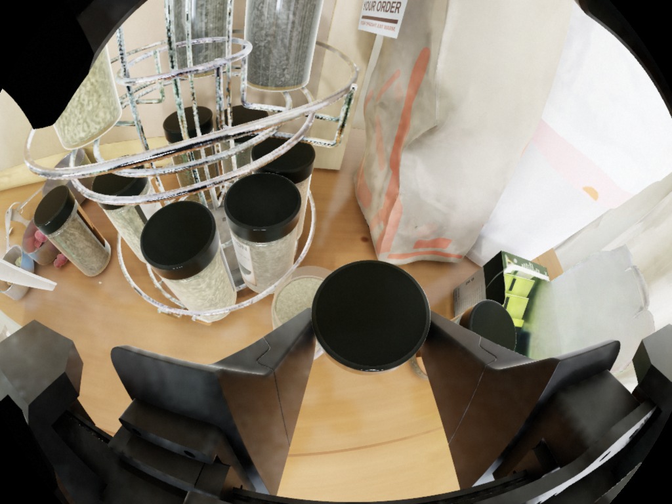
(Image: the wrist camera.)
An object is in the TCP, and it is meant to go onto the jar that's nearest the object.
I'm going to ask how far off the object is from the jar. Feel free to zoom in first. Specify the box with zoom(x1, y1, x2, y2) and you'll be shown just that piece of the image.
zoom(220, 260, 430, 470)
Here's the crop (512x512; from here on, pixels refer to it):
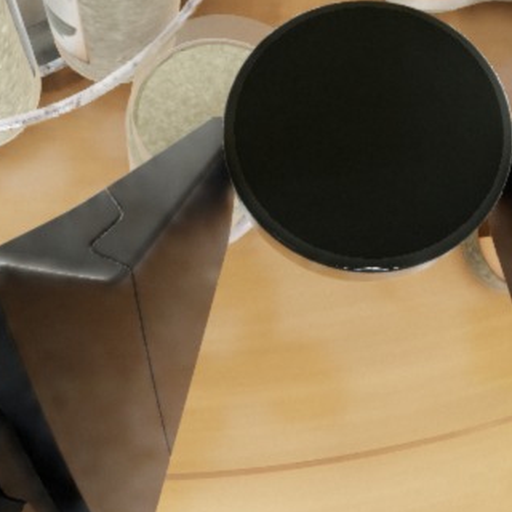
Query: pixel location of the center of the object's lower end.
[364, 149]
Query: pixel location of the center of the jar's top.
[221, 119]
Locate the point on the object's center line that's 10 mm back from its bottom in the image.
[370, 128]
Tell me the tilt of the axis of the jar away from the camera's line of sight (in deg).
20
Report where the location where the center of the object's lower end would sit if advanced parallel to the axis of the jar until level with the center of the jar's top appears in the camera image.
[309, 197]
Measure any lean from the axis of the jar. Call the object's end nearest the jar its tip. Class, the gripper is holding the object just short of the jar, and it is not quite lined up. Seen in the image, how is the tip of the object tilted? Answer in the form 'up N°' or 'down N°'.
down 3°
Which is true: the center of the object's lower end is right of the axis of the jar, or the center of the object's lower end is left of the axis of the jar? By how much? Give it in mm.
20.1 mm right
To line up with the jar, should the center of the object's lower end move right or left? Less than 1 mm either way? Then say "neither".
left
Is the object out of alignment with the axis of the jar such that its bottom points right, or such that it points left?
right
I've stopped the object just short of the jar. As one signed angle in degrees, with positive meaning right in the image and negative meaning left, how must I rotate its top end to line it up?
13°
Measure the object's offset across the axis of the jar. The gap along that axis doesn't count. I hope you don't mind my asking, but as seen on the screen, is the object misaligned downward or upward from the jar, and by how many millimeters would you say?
Downward, 17.0 mm
